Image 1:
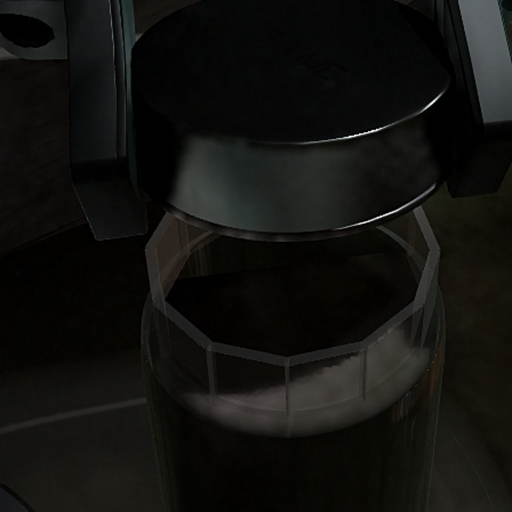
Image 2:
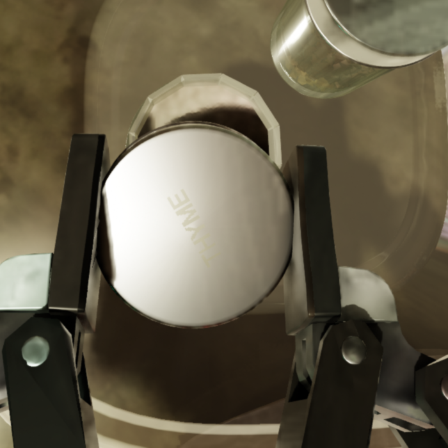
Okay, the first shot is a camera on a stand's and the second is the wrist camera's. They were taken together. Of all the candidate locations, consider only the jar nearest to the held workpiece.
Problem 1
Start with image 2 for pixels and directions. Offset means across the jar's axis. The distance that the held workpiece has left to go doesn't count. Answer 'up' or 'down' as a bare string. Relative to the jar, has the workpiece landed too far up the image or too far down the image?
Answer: down
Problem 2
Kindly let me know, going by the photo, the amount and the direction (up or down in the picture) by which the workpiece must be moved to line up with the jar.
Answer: Up, 16.1 mm
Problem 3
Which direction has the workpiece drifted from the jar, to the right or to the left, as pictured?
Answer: It has drifted to the left.
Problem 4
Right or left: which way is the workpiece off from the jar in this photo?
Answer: It's off to the left.
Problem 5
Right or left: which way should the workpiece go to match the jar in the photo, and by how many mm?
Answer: Right, 3.0 mm
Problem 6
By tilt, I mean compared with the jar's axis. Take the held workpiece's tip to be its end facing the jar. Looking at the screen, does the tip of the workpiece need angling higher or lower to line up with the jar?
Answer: Lower
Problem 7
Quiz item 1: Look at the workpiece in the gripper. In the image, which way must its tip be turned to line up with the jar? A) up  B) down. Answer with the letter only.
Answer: B
